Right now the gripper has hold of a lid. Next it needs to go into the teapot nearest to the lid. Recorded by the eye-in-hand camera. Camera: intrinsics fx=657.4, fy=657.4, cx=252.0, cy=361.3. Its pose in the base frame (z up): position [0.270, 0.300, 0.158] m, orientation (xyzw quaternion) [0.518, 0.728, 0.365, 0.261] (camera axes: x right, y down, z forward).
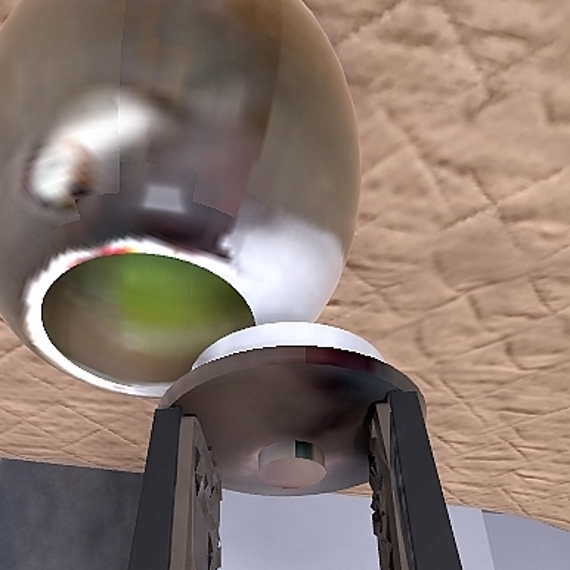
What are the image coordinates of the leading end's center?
[288, 385]
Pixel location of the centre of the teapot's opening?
[150, 330]
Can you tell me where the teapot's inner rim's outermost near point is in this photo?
[143, 252]
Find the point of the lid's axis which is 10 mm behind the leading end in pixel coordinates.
[290, 433]
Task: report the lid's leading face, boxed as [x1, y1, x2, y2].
[189, 322, 388, 434]
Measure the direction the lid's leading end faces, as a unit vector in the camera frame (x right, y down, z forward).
[0.00, -0.81, 0.59]
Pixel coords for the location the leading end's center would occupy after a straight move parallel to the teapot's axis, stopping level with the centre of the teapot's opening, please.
[286, 336]
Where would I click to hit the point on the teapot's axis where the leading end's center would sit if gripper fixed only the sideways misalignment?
[144, 378]
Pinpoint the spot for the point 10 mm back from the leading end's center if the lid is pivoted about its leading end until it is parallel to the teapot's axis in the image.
[290, 433]
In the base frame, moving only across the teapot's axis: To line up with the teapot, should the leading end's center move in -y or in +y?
-y
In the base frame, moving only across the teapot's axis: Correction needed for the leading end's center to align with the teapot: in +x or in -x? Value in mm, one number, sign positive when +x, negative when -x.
7
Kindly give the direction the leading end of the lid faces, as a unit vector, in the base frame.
[-0.01, -0.01, -1.00]
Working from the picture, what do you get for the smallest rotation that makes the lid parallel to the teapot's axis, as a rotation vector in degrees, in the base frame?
[0, 0, 0]
